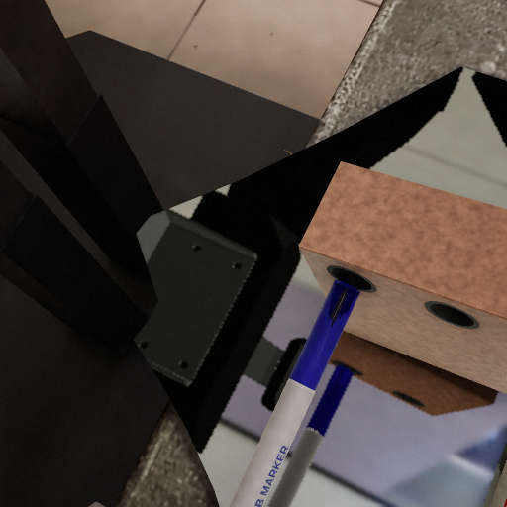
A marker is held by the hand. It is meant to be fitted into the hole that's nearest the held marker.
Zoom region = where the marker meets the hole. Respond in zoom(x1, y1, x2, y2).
zoom(280, 250, 430, 400)
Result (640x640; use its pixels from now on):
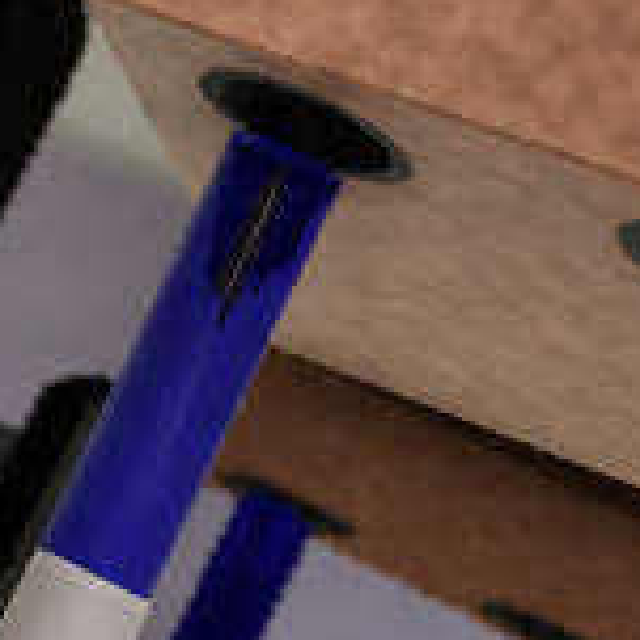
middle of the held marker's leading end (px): (288, 155)
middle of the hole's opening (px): (305, 126)
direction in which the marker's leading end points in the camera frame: [0.43, -0.89, 0.12]
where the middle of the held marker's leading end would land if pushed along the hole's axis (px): (298, 133)
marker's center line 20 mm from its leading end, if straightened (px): (188, 367)
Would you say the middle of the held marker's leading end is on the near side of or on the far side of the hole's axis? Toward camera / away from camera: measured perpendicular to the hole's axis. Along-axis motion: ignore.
far side
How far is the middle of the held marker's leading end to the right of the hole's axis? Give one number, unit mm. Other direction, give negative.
-0.2
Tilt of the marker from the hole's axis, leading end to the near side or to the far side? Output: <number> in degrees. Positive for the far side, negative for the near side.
-8
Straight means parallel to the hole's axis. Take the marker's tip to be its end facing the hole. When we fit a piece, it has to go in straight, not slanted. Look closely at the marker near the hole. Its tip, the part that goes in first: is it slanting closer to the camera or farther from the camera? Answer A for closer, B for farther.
A
